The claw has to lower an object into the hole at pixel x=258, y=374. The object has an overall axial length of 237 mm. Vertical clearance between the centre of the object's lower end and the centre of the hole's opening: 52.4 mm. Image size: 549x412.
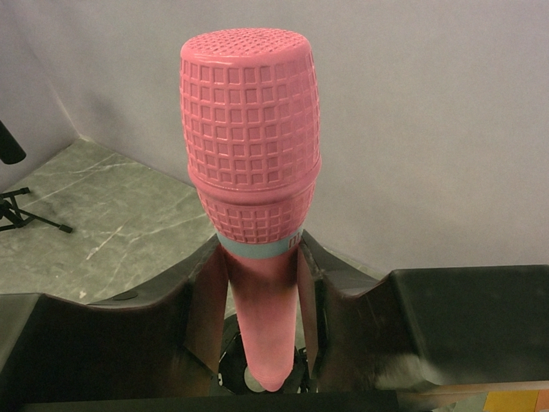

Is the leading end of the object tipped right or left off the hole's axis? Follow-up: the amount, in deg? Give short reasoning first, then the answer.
Leading end at [272, 380]
50 mm back along its center line: [269, 351]
If it were straight, that would be at [271, 369]
The difference has a component of 1.5 px left
At about 1.52 px/mm, that's 1.5 / 1.52 = 1.0 mm
Its back end leans asin(1.0 / 50) = 1° that way, so its leading end points right
Final answer: right, 1°
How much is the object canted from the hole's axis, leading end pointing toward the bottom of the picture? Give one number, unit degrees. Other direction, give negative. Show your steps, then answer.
Leading end at [272, 380]
50 mm back along its center line: [269, 351]
If it were straight, that would be at [271, 369]
The difference has a component of 18.9 px toward the top of the picture
At about 1.69 px/mm, that's 18.9 / 1.69 = 11.2 mm
Its back end leans asin(11.2 / 50) = 13° that way, so its leading end points toward the bottom of the picture
Final answer: 13
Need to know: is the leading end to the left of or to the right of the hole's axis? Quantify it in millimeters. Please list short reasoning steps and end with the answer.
Leading end at [272, 380], hole at [258, 374]
Gap along the axis ≈ 52.4 mm
Pushed straight in, it lands at [272, 388]
Its miss has a component of 14.7 px right
Scale that way ≈ 1.08 px/mm
Offset = 14.7 / 1.08 = 13.6 mm
Final answer: right, 13.6 mm
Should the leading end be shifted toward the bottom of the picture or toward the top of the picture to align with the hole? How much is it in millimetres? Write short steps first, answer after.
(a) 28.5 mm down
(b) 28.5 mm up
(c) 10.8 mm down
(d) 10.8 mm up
Leading end at [272, 380], hole at [258, 374]
Gap along the axis ≈ 52.4 mm
Pushed straight in, it lands at [272, 388]
Its miss has a component of 13.4 px toward the bottom of the picture
Scale that way ≈ 1.24 px/mm
Offset = 13.4 / 1.24 = 10.8 mm
Final answer: d
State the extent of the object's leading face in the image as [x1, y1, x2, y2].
[261, 369, 282, 392]
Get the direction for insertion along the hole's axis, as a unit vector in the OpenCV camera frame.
[0.00, 0.60, 0.80]
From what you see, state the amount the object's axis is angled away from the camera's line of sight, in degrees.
20°
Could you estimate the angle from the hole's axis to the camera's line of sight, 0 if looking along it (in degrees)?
8°
